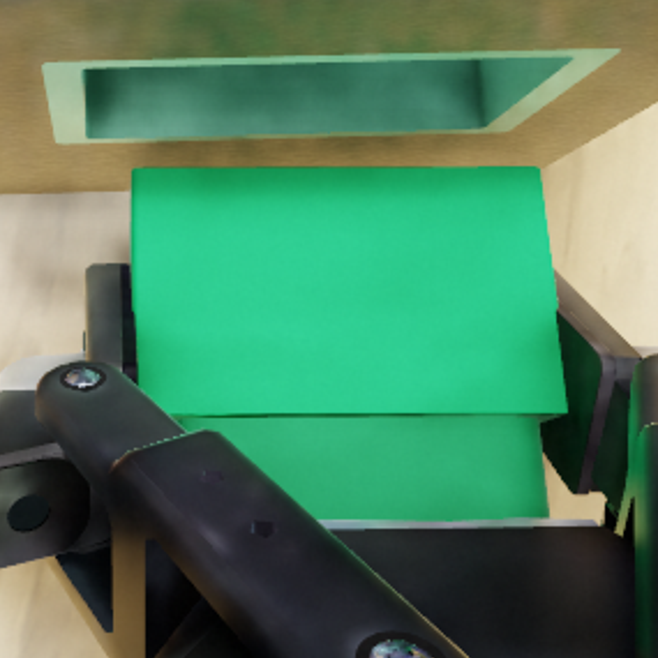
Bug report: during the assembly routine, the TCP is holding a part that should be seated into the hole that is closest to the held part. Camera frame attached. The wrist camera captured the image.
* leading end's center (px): (317, 200)
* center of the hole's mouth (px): (306, 102)
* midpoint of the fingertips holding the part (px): (310, 306)
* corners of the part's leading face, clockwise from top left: (131, 166), (542, 165), (473, 228), (129, 229)
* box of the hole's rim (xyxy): [80, 56, 577, 139]
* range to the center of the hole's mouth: 14.7 cm
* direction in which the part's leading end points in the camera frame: [-0.01, -0.96, 0.28]
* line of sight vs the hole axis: 72 degrees
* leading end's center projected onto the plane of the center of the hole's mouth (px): (314, 148)

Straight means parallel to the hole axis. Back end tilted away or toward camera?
toward

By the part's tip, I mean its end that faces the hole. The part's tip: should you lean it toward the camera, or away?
toward

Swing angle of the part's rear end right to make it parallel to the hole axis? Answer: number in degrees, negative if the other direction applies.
0

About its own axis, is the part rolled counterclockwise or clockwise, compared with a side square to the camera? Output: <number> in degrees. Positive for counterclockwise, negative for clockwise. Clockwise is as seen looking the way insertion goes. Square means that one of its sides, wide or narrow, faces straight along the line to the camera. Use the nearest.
-12

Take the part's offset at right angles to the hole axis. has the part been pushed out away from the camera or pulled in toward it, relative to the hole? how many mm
pushed out away from the camera, 26.0 mm

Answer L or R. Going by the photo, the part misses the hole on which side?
R

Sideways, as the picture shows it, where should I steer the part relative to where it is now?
Further left
